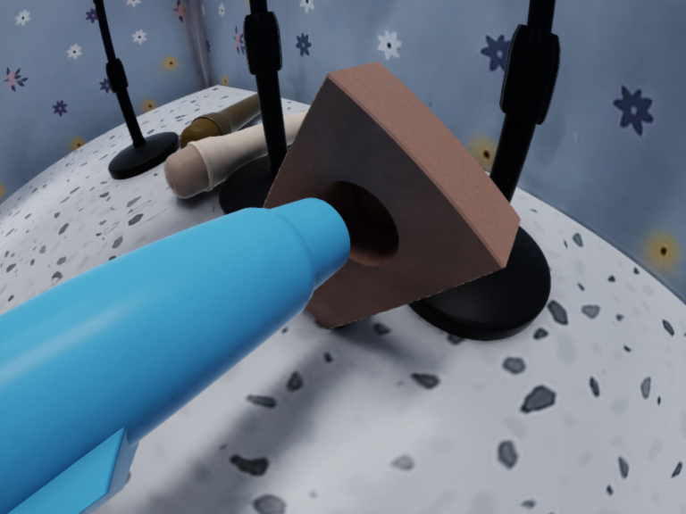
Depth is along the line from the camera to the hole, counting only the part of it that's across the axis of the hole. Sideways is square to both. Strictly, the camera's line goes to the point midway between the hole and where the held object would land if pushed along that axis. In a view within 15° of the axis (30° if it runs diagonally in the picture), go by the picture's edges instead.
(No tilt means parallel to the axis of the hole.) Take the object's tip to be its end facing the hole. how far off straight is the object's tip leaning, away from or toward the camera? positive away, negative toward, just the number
+13.4°
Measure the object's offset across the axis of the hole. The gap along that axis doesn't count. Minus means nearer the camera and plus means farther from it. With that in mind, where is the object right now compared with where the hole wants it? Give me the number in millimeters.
+1 mm
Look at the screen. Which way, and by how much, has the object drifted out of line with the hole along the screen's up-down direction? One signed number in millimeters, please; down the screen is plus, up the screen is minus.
-5 mm
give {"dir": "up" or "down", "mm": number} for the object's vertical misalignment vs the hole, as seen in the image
{"dir": "up", "mm": 5}
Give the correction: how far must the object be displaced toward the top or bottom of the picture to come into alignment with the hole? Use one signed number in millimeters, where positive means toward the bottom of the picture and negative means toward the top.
+5 mm
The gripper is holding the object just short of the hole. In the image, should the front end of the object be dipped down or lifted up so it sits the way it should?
up
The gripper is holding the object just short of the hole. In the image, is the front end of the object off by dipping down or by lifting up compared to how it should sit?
down
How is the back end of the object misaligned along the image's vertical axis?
Tilted up
